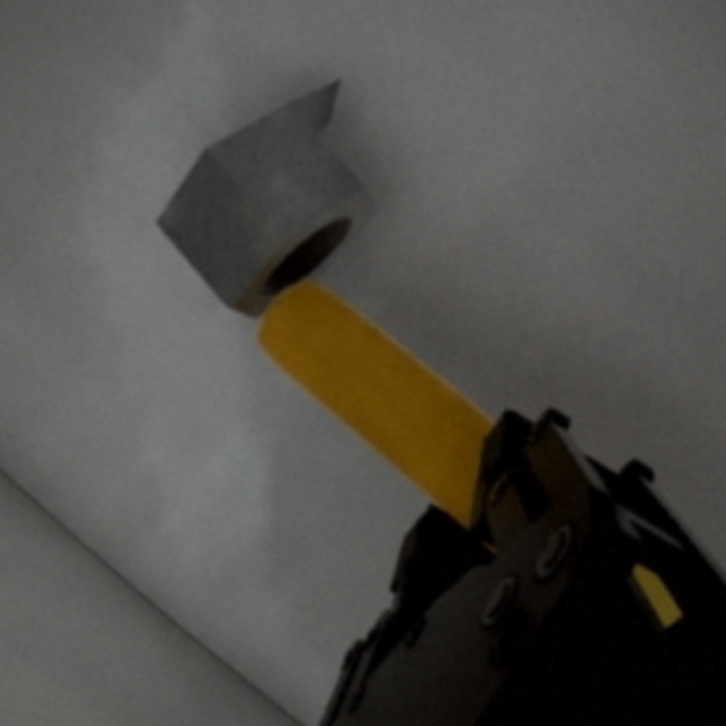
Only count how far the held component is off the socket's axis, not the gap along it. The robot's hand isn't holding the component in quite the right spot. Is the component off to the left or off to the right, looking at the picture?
It's off to the left.
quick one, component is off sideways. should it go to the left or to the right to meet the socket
to the right
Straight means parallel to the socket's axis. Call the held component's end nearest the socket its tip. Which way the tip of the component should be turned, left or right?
It should be turned to the right.
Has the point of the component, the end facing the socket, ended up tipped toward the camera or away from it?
Away from it
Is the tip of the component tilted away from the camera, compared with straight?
Yes
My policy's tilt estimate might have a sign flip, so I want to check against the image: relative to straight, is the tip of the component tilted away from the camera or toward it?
The tip is tilted away from the camera.
